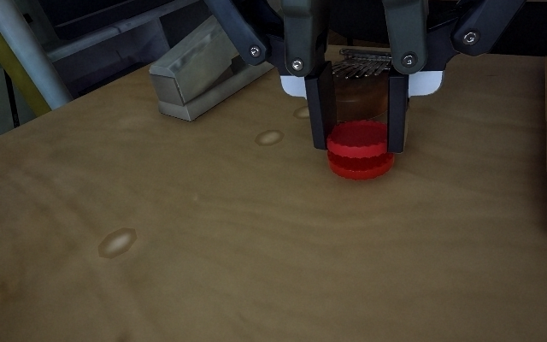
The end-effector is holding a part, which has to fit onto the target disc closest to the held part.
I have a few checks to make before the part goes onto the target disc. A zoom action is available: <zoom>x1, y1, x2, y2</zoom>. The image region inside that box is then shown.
<zoom>300, 90, 430, 220</zoom>
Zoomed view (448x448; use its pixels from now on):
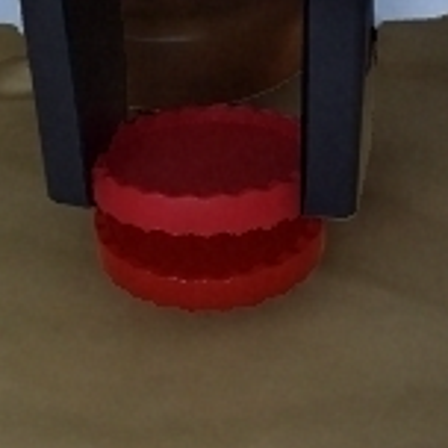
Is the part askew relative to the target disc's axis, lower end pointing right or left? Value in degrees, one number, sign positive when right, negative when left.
-1
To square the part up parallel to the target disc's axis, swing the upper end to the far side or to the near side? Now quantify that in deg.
Near side, 9°
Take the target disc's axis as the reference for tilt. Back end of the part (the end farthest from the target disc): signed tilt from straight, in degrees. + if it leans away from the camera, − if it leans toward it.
9°
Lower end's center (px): (205, 185)
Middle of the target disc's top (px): (206, 209)
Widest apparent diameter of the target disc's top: 230 px
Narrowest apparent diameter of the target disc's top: 129 px
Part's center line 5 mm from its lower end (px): (205, 152)
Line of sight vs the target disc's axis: 55°
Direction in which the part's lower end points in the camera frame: [0.14, 0.87, 0.48]
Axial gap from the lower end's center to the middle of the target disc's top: 4.2 mm
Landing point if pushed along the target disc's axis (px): (206, 210)
